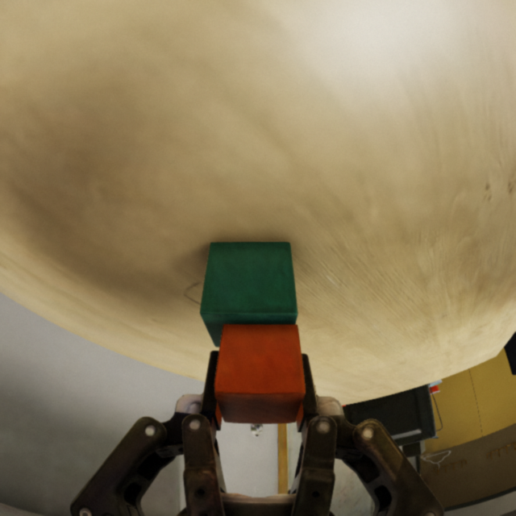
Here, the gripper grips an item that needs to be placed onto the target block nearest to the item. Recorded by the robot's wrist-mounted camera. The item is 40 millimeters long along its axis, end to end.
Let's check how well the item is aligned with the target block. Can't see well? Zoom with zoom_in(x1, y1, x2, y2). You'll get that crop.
zoom_in(120, 220, 360, 460)
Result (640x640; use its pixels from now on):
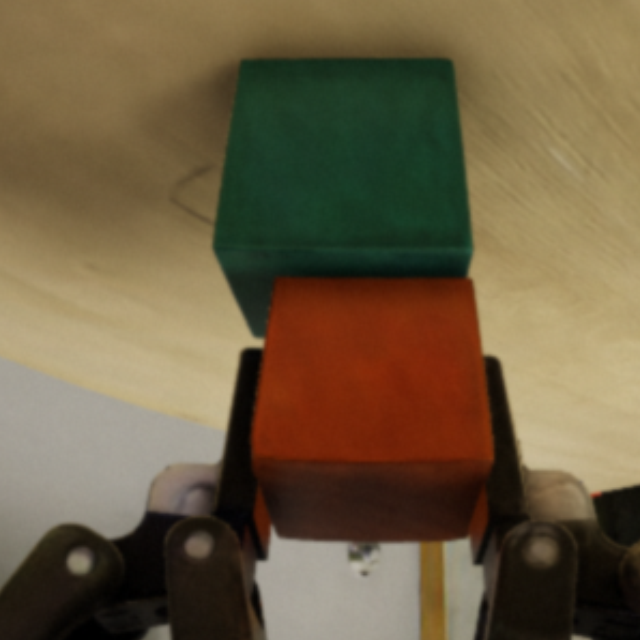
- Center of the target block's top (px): (347, 305)
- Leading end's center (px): (374, 337)
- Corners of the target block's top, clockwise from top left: (209, 250), (476, 251), (451, 342), (252, 340)
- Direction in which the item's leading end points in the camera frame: [0.02, -0.54, 0.84]
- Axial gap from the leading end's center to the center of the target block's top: 7.6 mm
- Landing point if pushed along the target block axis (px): (374, 304)
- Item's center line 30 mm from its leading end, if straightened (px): (373, 476)
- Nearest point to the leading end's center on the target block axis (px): (346, 337)
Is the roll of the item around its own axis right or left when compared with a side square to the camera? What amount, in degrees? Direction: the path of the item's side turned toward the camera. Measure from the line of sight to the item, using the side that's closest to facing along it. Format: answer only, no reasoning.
Left, 1°
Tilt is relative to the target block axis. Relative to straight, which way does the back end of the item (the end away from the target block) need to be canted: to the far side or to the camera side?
Far side
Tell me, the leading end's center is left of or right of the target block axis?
Right
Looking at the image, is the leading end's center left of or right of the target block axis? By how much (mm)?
Right, 5.9 mm
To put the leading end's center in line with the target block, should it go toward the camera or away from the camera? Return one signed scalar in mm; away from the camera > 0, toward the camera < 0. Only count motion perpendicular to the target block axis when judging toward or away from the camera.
0.4
